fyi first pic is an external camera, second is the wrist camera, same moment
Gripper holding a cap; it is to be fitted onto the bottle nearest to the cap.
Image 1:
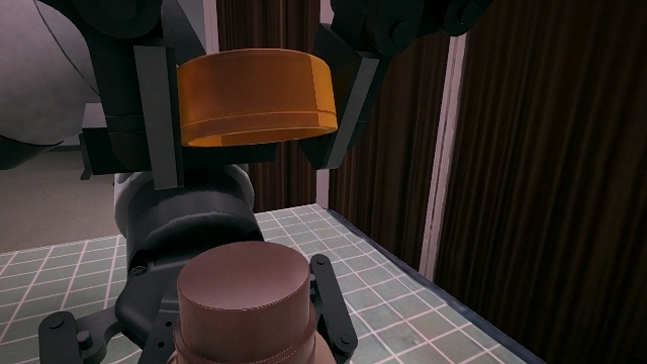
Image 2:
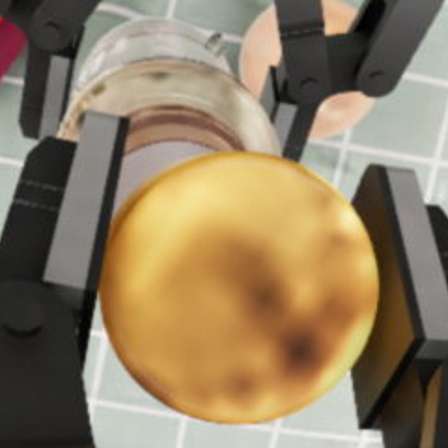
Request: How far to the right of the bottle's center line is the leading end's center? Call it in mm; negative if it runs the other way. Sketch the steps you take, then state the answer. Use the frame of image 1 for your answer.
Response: Leading end at [261, 138], bottle at [246, 268]
Gap along the axis ≈ 34.4 mm
Pushed straight on, it lands at [264, 257]
Its miss has a component of 18.2 px to the right
Scale that way ≈ 3.67 px/mm
Offset = 18.2 / 3.67 = 5.0 mm
Answer: 5.0
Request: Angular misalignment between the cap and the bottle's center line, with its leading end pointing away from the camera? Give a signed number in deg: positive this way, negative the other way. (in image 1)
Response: -14
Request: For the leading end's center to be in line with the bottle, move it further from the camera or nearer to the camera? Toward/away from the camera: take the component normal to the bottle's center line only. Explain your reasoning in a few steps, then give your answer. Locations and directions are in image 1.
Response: Image 1: leading end at [261, 138], bottle at [246, 268]
Image 2: leading end at [227, 278], bottle at [175, 225]
Let g be the gap along the axis, d the offset away from image 1's camera, and s the offset to the right in image 1
s ≈ 5.0 mm
In image 1 it looks 32.2 mm out along the axis: 0.86 g + 0.51 d - 0.02 s = 32.2
In image 2 it looks 9.2 mm out along the axis: 0.31 g - 0.79 d + 0.52 s = 9.2
Solving: g = 34.5 mm, d = 5.2 mm
Answer: Nearer
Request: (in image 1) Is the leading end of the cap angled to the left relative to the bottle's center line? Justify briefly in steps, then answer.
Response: Leading end at [261, 138]
10 mm back along its center line: [256, 99]
If it were straight, that would be at [260, 98]
The difference has a component of 3.4 px to the left
At about 4.04 px/mm, that's 3.4 / 4.04 = 0.8 mm
Its rear end leans asin(0.8 / 10) = 5° that way, so its leading end points to the right
Answer: No
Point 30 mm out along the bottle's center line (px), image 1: [241, 159]
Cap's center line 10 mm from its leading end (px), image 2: [237, 286]
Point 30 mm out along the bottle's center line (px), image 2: [182, 283]
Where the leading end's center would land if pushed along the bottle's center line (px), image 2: [210, 213]
